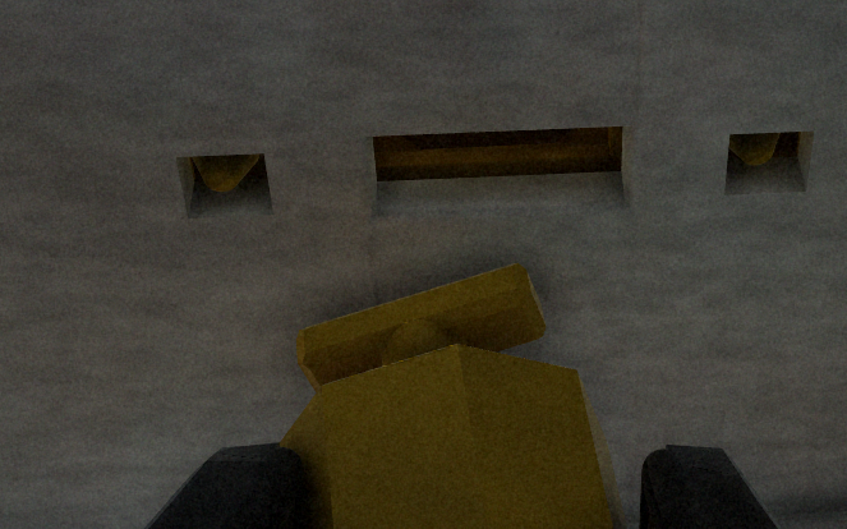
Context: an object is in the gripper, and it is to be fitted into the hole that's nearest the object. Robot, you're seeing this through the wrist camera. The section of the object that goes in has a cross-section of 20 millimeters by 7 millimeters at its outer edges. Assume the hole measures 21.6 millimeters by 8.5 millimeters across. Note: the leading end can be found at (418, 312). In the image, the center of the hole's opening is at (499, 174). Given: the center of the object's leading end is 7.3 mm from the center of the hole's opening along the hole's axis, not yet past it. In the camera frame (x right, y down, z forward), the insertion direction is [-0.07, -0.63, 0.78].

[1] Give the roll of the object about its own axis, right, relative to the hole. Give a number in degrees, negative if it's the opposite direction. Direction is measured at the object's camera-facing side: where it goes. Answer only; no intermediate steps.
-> -14

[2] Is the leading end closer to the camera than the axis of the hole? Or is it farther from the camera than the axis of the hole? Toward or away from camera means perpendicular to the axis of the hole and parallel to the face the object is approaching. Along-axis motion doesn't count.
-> farther

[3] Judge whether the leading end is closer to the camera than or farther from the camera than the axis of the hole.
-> farther

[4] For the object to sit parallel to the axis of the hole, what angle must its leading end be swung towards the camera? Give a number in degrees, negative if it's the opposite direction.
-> -3

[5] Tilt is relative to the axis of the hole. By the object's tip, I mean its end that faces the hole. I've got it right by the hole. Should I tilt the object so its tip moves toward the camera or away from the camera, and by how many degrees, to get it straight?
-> Tip away from the camera, 3°

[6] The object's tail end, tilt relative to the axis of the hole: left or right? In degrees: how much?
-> 7° right

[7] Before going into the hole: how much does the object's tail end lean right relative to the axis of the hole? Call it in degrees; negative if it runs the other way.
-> 7

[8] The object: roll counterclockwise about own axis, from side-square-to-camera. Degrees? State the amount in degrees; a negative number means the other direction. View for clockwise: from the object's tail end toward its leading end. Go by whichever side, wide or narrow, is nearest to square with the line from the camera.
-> 12
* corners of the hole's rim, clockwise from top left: (367, 142), (627, 131), (624, 206), (375, 217)
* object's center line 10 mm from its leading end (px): (433, 411)
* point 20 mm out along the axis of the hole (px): (507, 362)
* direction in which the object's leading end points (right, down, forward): [-0.19, -0.65, 0.73]
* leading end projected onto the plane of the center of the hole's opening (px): (419, 248)
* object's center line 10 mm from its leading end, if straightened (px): (417, 409)
